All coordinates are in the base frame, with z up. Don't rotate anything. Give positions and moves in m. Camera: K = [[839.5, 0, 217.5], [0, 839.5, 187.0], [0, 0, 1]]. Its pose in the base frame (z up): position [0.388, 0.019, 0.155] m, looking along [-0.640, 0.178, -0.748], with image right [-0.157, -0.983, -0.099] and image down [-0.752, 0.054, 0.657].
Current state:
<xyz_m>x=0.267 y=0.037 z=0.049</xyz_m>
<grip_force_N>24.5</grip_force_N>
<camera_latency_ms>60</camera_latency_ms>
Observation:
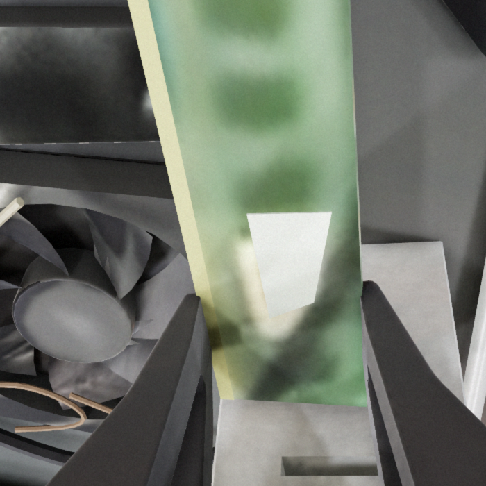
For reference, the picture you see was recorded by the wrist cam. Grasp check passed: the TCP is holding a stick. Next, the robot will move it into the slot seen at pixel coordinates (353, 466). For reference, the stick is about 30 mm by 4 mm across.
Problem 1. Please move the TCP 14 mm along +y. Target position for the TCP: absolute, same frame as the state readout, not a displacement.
x=0.267 y=0.051 z=0.049

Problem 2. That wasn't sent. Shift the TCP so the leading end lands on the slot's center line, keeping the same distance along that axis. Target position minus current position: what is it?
x=0.000 y=-0.011 z=0.006
